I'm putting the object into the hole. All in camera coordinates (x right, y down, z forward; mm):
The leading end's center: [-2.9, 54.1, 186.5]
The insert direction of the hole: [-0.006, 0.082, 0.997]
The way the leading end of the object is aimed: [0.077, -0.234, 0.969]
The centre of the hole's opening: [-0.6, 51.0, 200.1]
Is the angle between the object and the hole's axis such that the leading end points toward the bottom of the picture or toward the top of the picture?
Up
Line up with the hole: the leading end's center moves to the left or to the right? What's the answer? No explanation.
Right
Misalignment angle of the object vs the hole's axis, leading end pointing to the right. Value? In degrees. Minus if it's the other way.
5
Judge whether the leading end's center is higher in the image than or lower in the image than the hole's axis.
Lower
